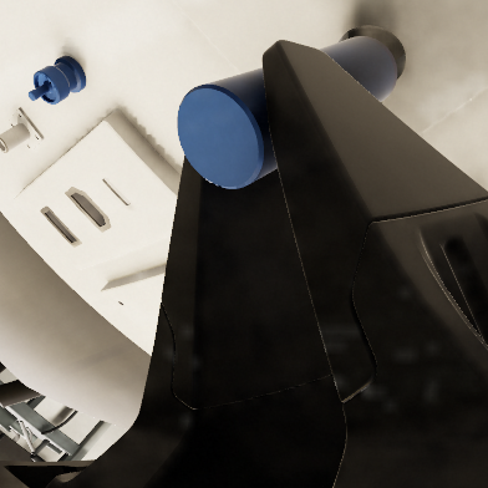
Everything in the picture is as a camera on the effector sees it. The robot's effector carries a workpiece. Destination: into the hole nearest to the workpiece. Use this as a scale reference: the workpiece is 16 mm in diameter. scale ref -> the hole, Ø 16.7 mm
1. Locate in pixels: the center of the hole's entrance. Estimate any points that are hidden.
(369, 58)
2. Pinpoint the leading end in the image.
(364, 70)
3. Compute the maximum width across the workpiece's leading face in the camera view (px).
70 px
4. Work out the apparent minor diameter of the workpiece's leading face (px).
64 px
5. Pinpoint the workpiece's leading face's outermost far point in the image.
(350, 99)
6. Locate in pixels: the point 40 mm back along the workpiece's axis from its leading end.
(254, 122)
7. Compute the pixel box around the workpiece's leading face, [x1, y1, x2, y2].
[332, 35, 398, 104]
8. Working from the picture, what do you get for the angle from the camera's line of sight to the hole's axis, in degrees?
29 degrees
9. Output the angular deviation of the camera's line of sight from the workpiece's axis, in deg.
28 degrees
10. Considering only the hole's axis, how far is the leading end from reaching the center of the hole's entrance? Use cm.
0.71 cm
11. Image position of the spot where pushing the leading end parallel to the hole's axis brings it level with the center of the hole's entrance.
(370, 56)
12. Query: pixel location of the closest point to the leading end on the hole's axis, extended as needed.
(364, 72)
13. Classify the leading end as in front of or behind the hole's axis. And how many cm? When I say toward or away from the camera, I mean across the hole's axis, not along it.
in front, 0.04 cm
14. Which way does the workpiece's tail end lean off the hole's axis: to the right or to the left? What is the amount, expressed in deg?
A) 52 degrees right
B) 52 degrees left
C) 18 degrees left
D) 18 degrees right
C
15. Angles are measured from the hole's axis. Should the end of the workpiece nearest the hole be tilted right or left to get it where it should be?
left
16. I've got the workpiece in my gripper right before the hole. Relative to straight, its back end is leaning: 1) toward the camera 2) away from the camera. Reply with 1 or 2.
1
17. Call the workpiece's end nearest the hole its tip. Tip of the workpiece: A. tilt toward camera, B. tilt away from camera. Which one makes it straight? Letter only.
A
